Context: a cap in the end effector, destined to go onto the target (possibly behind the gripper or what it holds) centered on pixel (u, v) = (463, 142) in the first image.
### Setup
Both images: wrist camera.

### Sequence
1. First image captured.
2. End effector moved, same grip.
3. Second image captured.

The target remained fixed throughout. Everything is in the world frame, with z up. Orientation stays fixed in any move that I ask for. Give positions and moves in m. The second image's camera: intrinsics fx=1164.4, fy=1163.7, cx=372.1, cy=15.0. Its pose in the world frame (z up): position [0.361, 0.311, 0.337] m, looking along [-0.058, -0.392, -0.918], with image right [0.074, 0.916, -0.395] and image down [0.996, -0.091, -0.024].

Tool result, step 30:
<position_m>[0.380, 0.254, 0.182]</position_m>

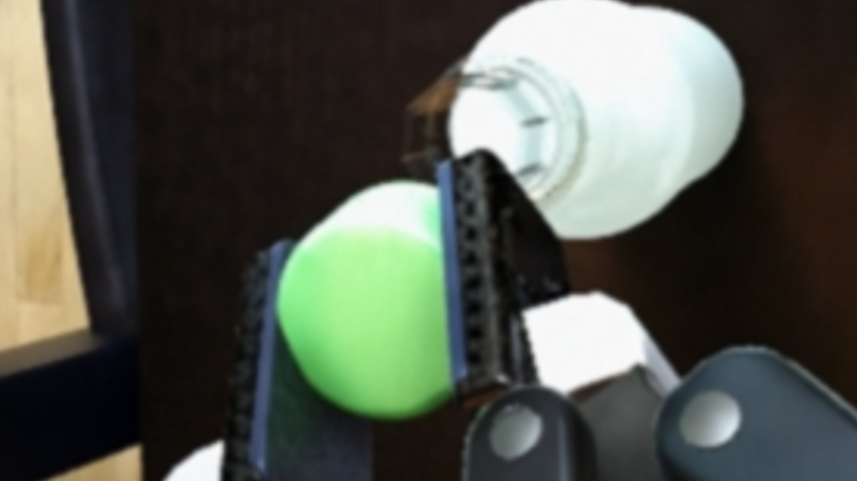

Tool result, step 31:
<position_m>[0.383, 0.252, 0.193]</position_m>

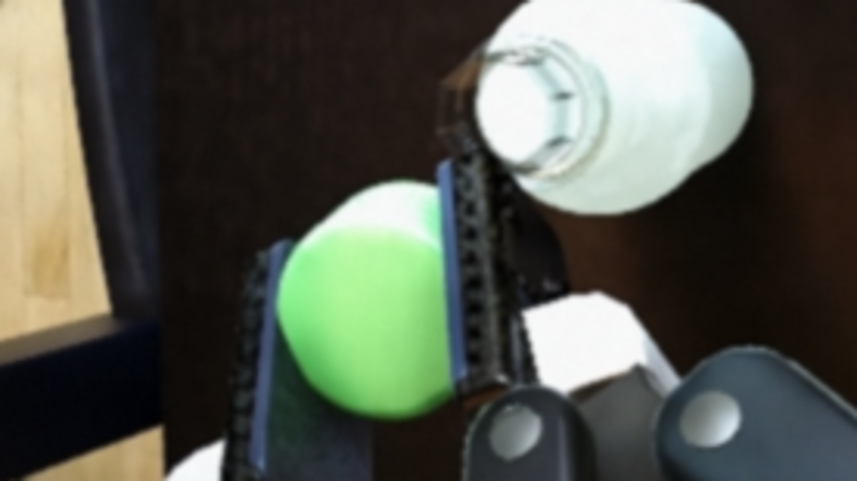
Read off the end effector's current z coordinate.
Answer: 0.193 m
